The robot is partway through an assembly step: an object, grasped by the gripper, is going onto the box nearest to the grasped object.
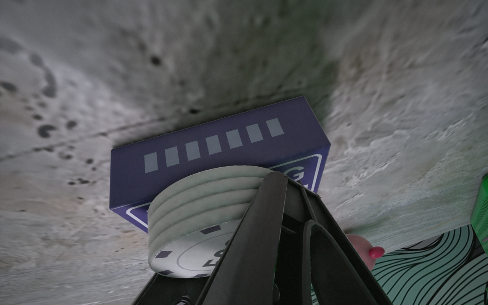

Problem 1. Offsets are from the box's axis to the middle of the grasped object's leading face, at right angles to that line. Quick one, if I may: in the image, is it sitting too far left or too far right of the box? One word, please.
left

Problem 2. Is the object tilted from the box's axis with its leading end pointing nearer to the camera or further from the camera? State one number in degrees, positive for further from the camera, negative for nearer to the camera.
3

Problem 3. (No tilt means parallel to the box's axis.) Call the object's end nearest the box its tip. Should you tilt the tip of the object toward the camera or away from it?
toward

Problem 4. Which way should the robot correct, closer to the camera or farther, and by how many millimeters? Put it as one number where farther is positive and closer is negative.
+33.6 mm
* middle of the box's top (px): (243, 227)
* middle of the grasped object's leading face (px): (221, 206)
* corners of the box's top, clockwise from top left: (107, 209), (333, 144), (305, 236), (198, 268)
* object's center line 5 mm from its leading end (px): (224, 222)
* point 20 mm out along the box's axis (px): (256, 280)
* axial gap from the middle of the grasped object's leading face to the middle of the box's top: 3.1 mm
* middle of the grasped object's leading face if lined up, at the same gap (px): (245, 235)
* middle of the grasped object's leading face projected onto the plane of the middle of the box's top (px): (219, 196)
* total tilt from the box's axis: 3 deg
